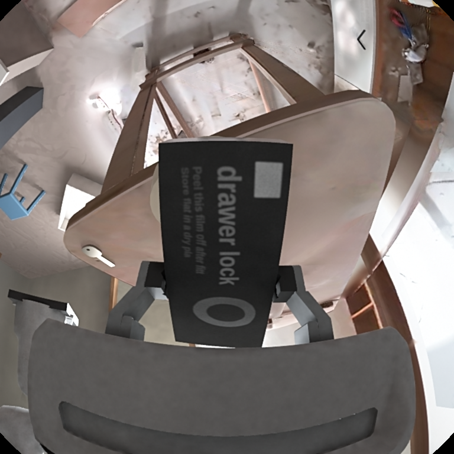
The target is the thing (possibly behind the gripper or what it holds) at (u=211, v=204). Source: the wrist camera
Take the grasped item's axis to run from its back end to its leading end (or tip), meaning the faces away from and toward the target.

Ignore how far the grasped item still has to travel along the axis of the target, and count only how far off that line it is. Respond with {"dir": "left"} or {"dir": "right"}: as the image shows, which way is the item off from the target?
{"dir": "left"}
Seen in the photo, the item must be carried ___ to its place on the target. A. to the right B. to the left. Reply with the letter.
A
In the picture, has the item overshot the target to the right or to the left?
It has overshot to the left.
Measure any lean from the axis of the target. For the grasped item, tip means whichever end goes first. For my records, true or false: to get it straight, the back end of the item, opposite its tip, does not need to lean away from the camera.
False
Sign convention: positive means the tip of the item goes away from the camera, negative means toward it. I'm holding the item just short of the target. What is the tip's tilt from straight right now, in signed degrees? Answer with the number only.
26
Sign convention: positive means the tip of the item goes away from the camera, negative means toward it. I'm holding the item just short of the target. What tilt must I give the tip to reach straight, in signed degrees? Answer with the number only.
-26
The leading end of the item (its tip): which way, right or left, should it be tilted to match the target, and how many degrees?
Left, 6°
